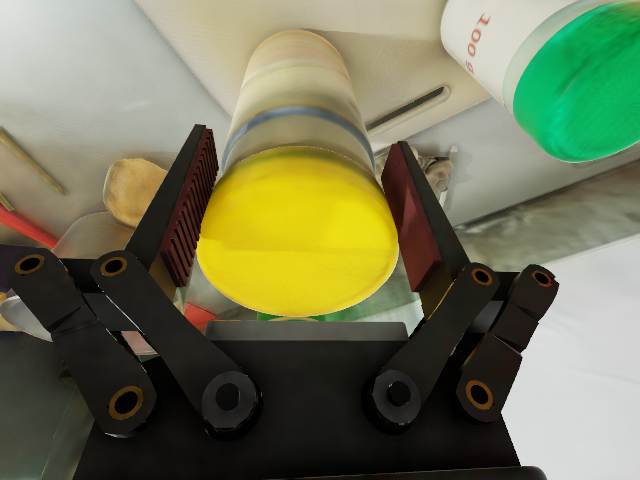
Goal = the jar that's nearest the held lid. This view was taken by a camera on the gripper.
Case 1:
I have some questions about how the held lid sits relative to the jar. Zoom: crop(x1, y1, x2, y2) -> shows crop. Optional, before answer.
crop(100, 80, 430, 410)
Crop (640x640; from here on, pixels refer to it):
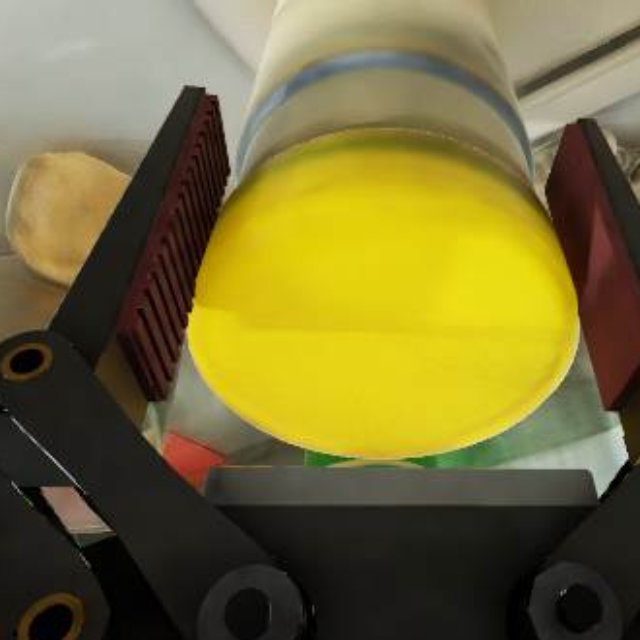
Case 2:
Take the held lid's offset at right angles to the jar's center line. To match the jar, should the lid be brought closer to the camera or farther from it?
Closer
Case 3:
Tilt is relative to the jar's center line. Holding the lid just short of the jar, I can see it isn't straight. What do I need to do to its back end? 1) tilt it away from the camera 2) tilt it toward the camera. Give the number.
1
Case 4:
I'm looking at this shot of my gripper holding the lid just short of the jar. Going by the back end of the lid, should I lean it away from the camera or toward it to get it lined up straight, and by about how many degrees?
Away from the camera, 3°
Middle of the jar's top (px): [388, 259]
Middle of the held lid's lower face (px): [387, 285]
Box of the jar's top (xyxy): [227, 118, 544, 353]
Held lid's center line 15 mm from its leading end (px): [387, 326]
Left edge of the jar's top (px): [229, 261]
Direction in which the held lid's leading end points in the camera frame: [-0.05, -0.71, 0.70]
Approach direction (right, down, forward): [-0.06, -0.75, 0.66]
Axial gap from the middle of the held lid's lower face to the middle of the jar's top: 9 mm
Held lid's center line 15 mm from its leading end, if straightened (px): [388, 328]
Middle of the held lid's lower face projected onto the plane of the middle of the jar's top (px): [387, 262]
